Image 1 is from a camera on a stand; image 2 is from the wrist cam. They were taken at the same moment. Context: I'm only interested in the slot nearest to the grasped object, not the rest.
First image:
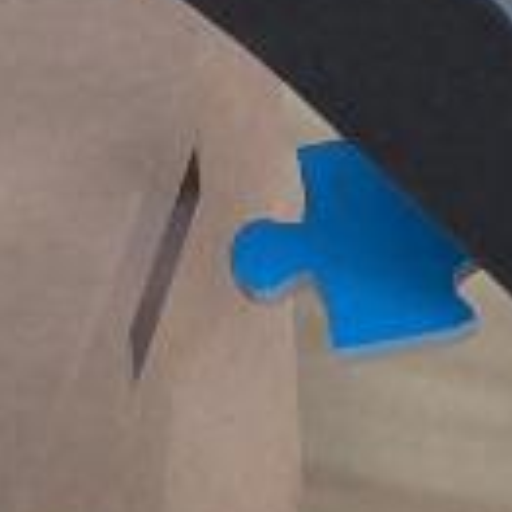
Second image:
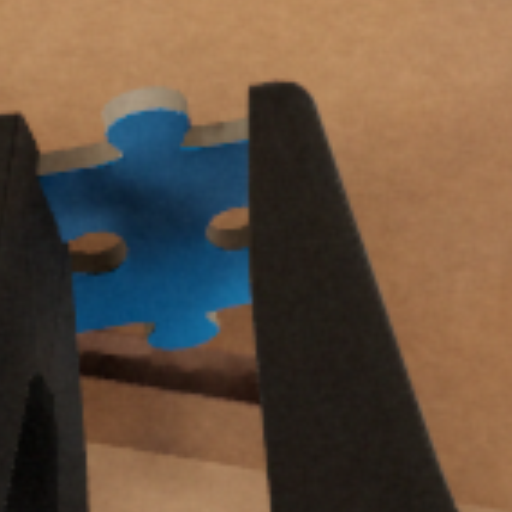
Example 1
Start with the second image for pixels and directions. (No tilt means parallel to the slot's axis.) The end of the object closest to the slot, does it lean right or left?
It leans right.

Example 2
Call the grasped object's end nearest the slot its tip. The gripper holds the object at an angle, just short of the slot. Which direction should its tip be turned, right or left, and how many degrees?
Left, 14 degrees

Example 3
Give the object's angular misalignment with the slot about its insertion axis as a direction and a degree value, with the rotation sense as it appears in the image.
anticlockwise 12 deg

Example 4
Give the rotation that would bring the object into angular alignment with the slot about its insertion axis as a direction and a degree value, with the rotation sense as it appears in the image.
clockwise 12 deg

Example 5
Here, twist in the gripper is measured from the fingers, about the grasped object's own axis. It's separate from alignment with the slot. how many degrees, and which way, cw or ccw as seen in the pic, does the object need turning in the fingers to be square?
7° cw

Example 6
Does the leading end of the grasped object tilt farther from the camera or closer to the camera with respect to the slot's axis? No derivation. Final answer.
Farther

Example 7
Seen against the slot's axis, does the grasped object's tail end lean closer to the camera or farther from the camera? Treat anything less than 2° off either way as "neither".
Closer
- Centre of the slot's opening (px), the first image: [167, 258]
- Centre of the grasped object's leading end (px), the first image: [231, 268]
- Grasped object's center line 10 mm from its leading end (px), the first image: [400, 237]
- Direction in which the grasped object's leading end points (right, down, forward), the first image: [-0.98, 0.18, 0.02]
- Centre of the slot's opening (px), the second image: [167, 366]
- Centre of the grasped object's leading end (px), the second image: [183, 337]
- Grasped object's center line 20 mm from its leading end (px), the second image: [158, 189]
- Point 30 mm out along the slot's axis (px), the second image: [264, 109]
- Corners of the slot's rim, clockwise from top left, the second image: [55, 324], [282, 362], [281, 408], [49, 370]
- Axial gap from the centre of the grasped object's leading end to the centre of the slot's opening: 3.9 mm
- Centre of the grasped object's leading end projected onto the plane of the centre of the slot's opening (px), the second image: [172, 366]
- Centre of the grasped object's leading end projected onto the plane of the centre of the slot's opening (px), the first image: [166, 262]
